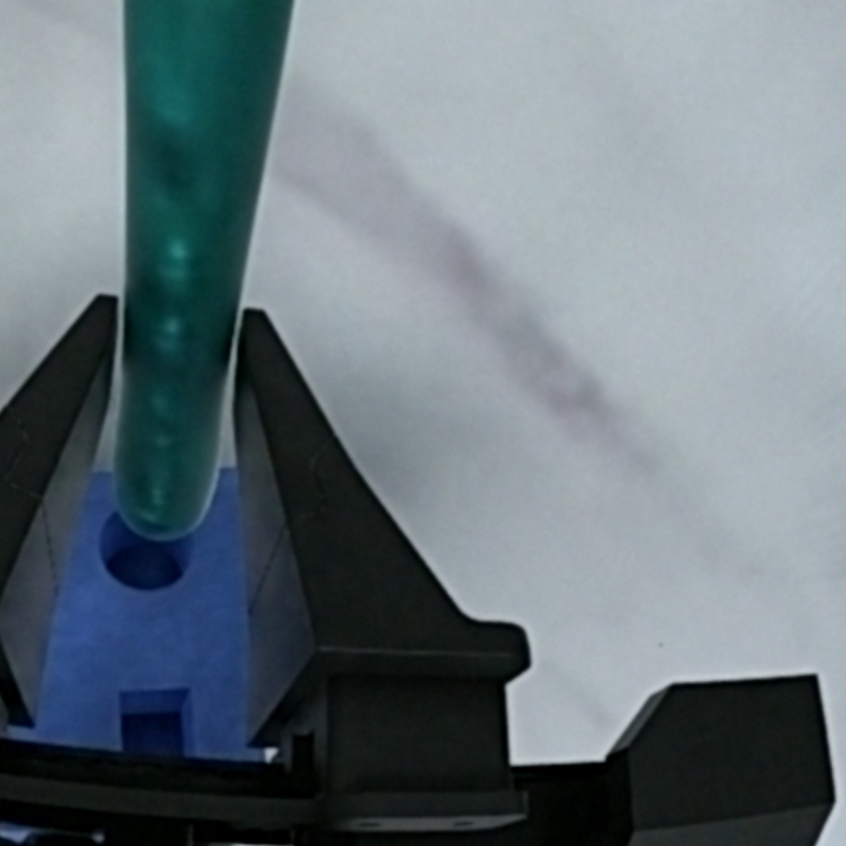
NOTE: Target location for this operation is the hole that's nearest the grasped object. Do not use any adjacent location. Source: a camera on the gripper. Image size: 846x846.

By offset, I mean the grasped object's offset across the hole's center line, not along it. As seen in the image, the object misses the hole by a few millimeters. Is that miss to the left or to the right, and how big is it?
To the right, 2.7 mm

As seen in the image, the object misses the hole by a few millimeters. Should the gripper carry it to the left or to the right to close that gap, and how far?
To the left, 2.7 mm

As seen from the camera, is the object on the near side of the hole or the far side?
near
